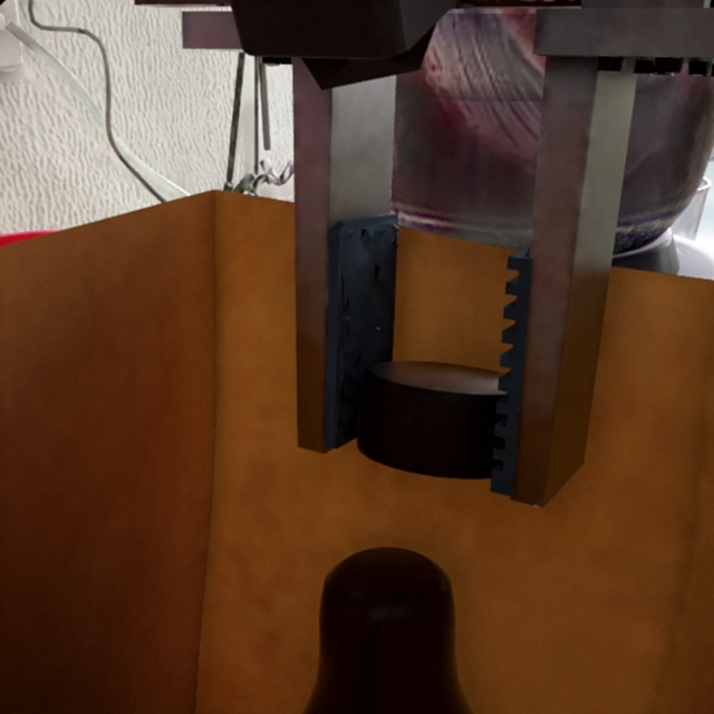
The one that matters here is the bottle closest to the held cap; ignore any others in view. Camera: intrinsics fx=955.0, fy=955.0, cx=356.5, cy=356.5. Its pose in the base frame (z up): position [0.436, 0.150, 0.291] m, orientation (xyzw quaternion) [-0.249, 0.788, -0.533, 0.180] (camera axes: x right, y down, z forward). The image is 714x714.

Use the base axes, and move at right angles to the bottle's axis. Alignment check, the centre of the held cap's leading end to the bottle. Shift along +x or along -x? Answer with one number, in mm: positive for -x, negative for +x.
-7.8

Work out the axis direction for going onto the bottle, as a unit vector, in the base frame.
[0.00, 0.00, -1.00]

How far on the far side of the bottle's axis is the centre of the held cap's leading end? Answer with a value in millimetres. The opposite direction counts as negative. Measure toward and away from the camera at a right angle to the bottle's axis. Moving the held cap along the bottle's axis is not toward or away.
+1.1

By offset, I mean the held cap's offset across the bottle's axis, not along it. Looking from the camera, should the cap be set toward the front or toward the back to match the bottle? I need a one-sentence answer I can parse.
It should be set toward the front.

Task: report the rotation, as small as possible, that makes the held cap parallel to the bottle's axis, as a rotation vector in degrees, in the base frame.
[-13, -2, 0]

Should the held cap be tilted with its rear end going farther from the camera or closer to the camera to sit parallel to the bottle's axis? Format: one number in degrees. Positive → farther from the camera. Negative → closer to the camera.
-12

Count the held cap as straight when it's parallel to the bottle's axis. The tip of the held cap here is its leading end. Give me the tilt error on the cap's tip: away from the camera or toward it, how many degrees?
Toward the camera, 12°

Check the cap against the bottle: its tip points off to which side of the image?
Left

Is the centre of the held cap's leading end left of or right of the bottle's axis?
Right

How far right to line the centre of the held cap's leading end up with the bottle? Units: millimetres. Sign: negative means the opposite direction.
-10.0
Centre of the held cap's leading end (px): (440, 454)
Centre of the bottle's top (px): (387, 572)
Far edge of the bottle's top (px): (388, 542)
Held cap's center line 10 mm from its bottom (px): (445, 402)
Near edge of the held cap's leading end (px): (444, 479)
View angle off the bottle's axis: 56°
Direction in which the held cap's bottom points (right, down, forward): [-0.09, 0.98, 0.17]
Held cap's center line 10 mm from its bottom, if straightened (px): (440, 405)
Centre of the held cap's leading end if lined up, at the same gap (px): (386, 456)
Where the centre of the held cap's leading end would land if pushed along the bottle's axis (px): (438, 569)
